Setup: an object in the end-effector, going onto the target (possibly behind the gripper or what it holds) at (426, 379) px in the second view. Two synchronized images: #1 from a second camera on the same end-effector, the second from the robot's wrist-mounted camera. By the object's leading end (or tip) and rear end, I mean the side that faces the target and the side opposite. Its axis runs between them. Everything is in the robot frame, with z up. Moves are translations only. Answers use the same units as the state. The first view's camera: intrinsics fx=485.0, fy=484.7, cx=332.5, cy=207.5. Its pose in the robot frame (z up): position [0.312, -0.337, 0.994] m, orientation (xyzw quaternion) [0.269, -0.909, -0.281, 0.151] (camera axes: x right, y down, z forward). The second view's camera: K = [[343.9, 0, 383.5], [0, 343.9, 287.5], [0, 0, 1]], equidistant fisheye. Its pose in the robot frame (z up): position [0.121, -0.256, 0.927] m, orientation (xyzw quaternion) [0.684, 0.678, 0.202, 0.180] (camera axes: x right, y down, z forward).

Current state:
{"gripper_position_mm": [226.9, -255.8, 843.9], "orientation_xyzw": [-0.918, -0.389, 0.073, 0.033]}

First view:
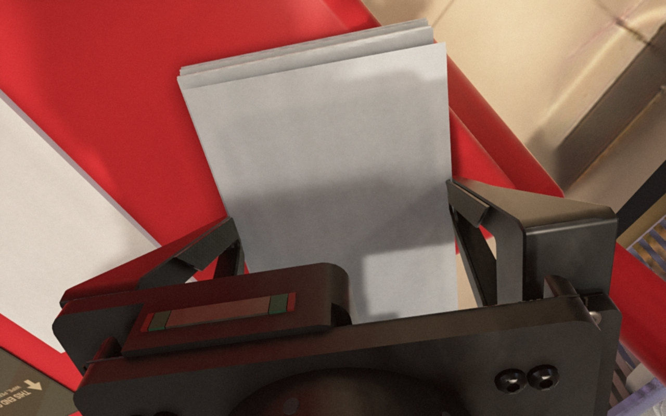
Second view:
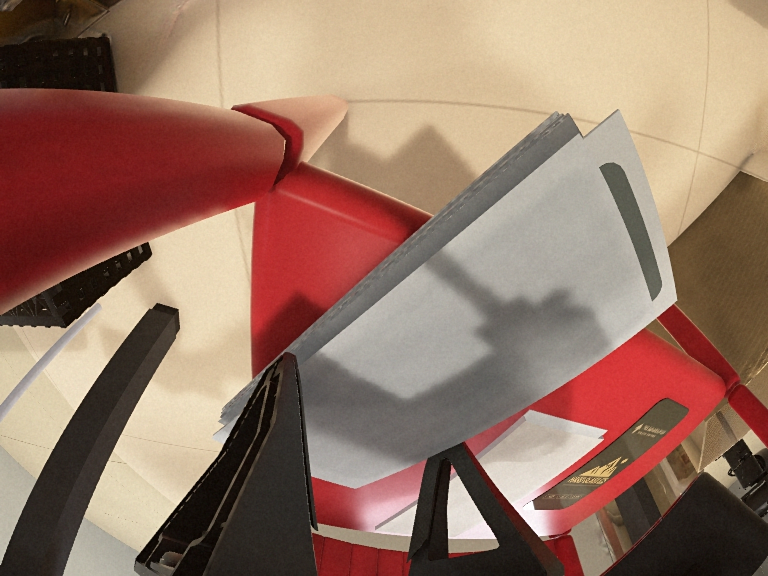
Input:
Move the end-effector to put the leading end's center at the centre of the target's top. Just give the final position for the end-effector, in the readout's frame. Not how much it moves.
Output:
[232.3, -258.8, 835.1]
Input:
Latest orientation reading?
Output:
[-0.918, -0.389, 0.073, 0.033]
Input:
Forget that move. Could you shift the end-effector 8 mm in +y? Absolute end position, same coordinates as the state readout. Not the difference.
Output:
[226.9, -247.8, 843.9]
